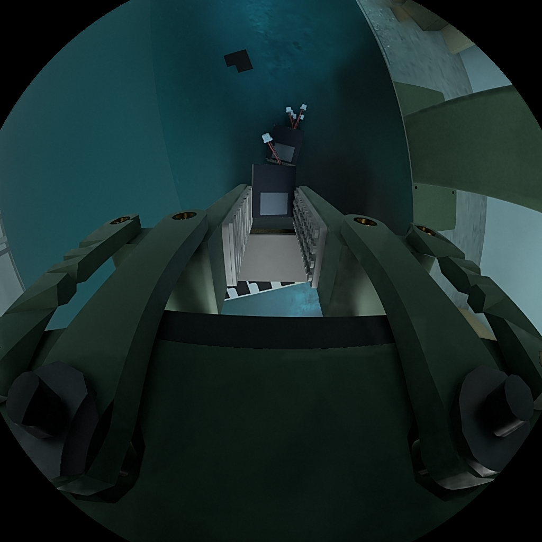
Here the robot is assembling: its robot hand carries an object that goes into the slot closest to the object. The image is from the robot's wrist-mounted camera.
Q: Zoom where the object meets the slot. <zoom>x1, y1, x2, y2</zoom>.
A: <zoom>200, 110, 380, 290</zoom>
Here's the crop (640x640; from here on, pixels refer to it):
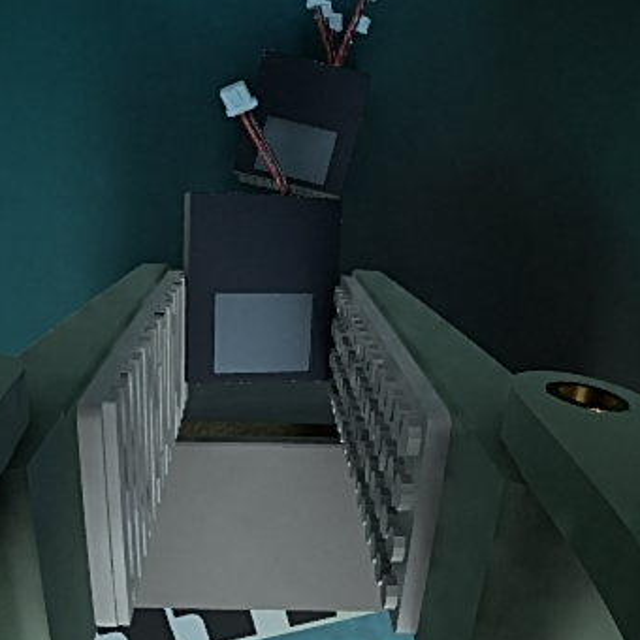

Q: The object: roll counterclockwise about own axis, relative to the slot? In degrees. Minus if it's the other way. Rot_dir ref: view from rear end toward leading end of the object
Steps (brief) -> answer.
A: Across its leading end, its midline runs from (184, 382) to (327, 378)
Matched to the slot, that would run from (183, 378) to (333, 383)
So it's rolled about 17° counterclockwise
Final answer: 17

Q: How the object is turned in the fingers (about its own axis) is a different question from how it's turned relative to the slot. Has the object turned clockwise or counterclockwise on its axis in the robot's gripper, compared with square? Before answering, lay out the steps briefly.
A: Across its leading end, its midline runs from (184, 382) to (327, 378)
Square in the fingers, that would run from (183, 378) to (332, 383)
So it's rolled about 17° counterclockwise
Final answer: Counterclockwise

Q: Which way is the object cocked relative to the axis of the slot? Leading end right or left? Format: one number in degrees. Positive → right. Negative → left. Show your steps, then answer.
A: Leading end at (258, 380)
30 mm back along its center line: (264, 197)
If it were straight, that would be at (261, 197)
The difference has a component of 3.2 px right
At about 6.39 px/mm, that's 3.2 / 6.39 = 0.5 mm
Its rear end leans asin(0.5 / 30) = 1° that way, so its leading end points left
Final answer: -1

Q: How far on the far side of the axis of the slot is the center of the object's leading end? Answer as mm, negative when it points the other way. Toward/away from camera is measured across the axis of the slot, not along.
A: -7.8

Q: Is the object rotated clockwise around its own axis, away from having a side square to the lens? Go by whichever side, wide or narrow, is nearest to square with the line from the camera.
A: No
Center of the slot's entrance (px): (260, 429)
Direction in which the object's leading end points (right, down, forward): [-0.03, 0.90, 0.44]
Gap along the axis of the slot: 10.3 mm
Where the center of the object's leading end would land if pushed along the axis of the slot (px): (257, 440)
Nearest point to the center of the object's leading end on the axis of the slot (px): (261, 372)
